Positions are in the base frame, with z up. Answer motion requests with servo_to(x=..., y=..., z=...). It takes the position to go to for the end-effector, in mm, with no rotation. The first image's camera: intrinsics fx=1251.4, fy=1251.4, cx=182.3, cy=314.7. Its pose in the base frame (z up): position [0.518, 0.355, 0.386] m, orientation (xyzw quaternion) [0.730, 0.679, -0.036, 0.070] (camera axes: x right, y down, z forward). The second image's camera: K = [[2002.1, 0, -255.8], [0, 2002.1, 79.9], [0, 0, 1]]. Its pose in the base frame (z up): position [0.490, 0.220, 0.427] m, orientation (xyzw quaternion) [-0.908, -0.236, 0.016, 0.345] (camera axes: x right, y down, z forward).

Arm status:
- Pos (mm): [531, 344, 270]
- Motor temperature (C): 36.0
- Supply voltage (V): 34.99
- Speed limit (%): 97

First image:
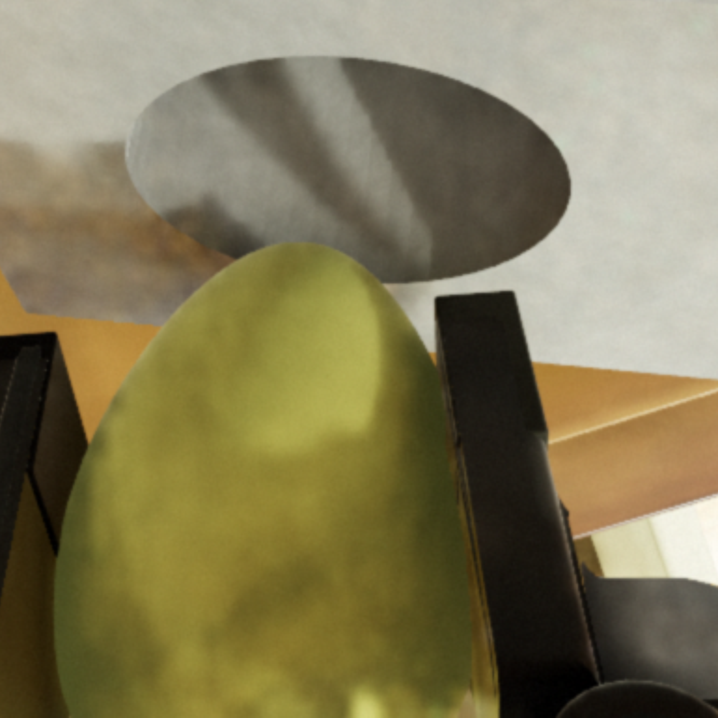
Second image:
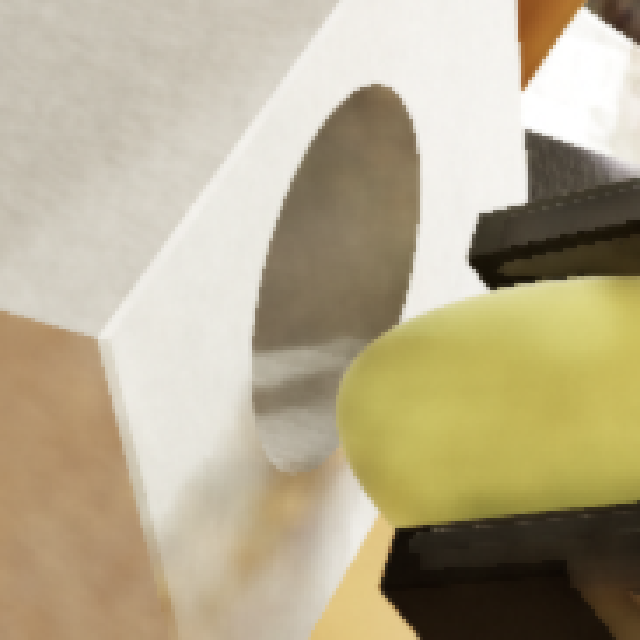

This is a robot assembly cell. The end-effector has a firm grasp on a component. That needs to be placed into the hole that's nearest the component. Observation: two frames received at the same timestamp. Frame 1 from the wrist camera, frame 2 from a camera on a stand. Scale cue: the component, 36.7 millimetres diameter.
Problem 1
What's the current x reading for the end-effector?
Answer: 531 mm
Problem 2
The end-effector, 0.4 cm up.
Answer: servo_to(x=531, y=344, z=274)
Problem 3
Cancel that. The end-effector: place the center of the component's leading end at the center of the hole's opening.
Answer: servo_to(x=526, y=348, z=281)
